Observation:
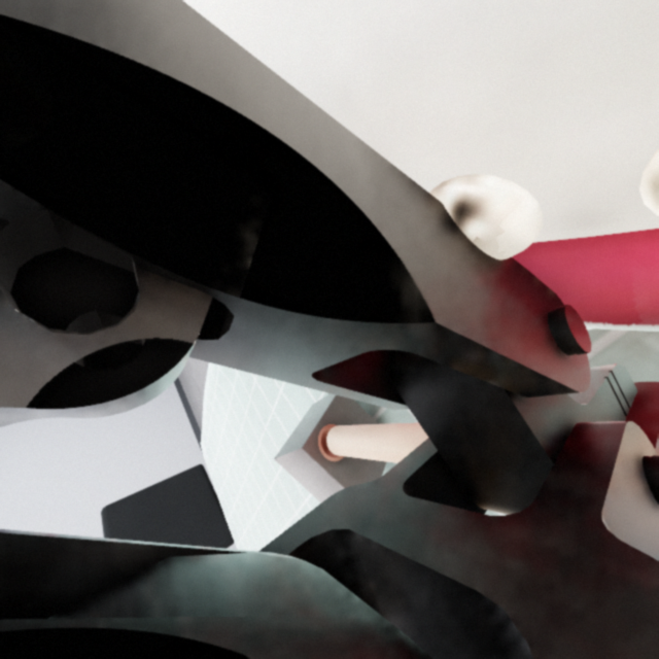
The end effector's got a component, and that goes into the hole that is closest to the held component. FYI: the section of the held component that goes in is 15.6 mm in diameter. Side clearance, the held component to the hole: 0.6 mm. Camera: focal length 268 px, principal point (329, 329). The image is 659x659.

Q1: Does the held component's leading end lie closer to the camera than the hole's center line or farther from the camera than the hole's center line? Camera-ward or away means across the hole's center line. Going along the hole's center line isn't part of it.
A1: closer

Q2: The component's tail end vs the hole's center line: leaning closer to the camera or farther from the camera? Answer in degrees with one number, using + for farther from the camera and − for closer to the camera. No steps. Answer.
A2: -4

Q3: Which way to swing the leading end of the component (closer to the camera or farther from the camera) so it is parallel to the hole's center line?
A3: closer

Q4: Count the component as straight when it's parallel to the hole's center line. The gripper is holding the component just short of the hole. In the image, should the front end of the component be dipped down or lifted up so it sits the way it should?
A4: down

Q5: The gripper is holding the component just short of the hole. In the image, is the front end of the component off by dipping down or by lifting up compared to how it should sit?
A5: up
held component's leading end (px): (336, 440)
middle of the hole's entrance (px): (333, 442)
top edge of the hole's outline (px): (328, 428)
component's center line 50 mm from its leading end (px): (398, 442)
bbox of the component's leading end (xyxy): [325, 426, 346, 453]
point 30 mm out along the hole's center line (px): (363, 431)
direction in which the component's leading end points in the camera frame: [-0.51, 0.31, 0.80]
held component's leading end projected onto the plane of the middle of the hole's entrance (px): (329, 442)
